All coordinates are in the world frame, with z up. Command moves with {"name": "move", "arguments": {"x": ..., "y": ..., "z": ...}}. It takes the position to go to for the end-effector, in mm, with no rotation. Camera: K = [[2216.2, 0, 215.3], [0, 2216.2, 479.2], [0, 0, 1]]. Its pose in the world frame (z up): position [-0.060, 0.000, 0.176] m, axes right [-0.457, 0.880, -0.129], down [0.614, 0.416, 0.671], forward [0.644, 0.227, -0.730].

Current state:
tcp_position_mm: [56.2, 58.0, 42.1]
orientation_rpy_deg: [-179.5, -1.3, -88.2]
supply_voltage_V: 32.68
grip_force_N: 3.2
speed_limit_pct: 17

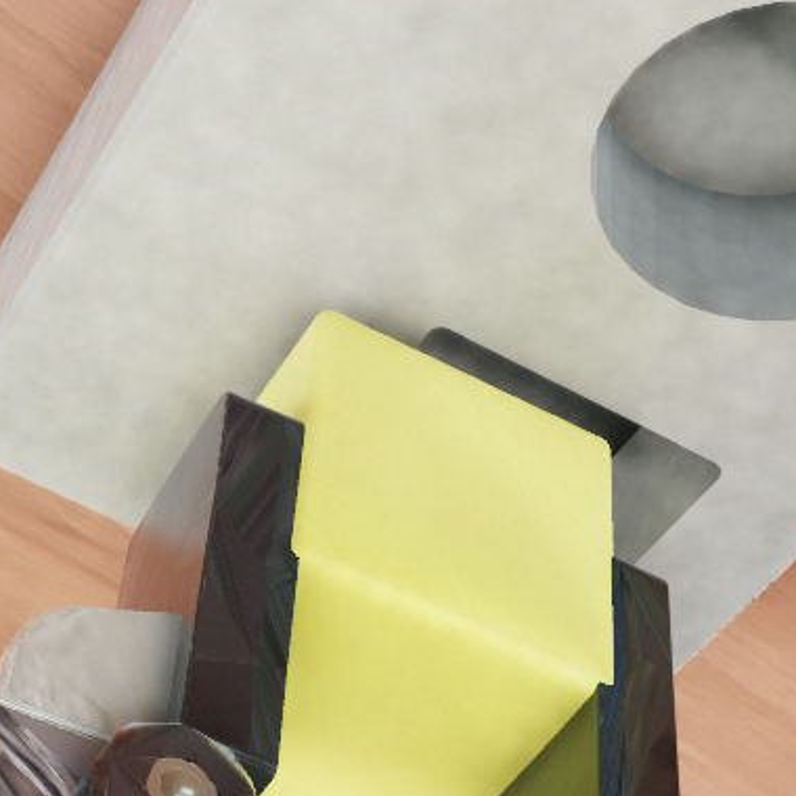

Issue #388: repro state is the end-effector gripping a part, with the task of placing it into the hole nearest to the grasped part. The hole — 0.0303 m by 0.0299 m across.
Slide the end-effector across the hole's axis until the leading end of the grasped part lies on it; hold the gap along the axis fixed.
{"name": "move", "arguments": {"x": 55.4, "y": 68.1, "z": 42.1}}
